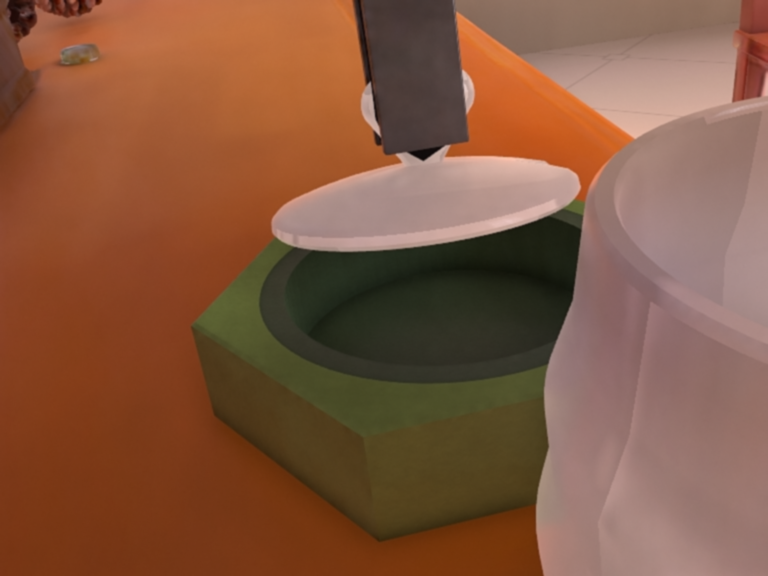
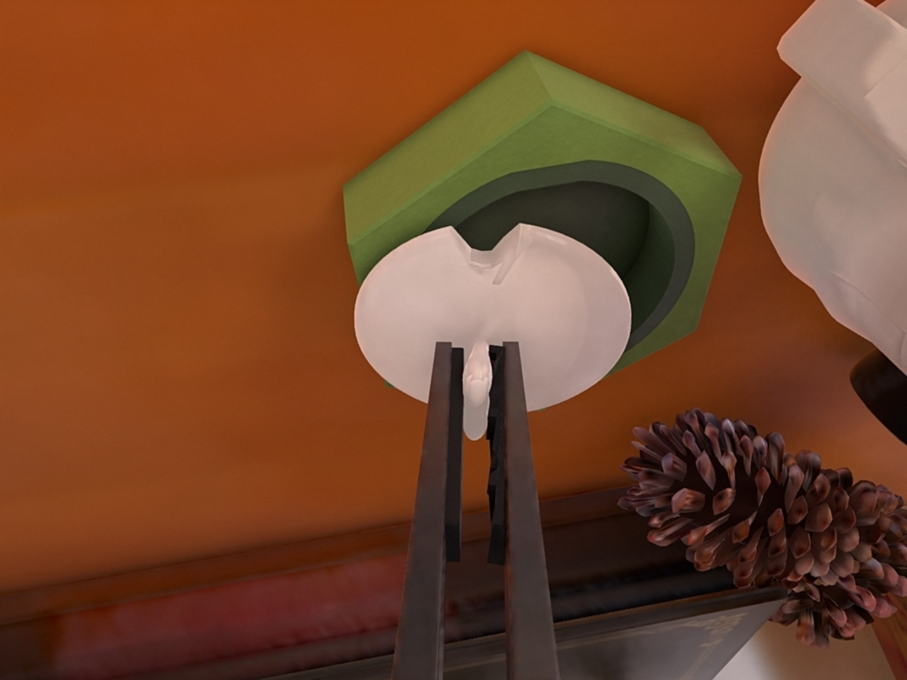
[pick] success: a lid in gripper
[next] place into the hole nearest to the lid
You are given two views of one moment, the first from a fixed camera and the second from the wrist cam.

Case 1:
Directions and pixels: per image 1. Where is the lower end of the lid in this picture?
(424, 208)
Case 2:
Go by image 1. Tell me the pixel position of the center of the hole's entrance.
(446, 272)
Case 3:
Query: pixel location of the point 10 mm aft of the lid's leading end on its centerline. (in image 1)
(418, 168)
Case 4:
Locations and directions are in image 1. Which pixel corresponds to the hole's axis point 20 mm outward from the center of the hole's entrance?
(439, 192)
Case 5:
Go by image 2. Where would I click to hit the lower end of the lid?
(491, 327)
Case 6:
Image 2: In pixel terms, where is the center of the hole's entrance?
(545, 294)
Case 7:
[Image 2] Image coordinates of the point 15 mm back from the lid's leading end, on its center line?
(490, 369)
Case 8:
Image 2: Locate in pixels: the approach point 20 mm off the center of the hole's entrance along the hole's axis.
(564, 345)
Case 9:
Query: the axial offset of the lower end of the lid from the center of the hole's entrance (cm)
0.92 cm
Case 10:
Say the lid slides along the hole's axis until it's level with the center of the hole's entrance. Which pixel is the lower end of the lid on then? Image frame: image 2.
(484, 304)
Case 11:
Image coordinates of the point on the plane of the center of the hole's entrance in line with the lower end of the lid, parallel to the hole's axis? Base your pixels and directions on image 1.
(427, 241)
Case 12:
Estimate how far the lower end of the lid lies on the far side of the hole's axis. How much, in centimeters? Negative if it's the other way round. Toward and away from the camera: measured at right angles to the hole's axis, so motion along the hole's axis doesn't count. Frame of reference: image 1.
1.75
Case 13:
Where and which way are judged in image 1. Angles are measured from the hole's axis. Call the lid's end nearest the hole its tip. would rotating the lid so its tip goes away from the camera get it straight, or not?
yes
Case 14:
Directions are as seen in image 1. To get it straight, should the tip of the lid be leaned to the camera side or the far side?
Lean it 11.4° to the far side.
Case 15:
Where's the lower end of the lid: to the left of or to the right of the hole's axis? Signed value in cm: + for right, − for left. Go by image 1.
-0.39
